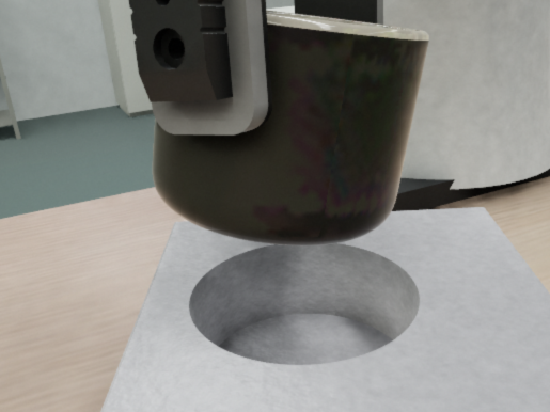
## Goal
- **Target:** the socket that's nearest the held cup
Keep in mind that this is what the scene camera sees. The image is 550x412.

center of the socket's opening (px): [302, 292]
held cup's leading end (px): [270, 208]
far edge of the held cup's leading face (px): [269, 178]
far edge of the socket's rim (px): [297, 241]
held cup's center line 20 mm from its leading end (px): [280, 127]
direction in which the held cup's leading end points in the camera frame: [-0.12, 0.92, 0.38]
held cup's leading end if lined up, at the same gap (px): [298, 203]
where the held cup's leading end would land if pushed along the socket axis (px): [276, 298]

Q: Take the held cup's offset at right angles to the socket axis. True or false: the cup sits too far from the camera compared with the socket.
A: False

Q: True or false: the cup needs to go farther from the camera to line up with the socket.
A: True

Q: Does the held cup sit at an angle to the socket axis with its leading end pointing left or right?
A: left

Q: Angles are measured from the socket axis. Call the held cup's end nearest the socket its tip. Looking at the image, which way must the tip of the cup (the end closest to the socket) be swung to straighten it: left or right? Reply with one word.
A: right

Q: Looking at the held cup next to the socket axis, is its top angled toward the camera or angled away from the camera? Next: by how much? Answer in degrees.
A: 4.3 degrees away

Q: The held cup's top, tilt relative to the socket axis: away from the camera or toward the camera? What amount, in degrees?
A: 4.3 degrees away
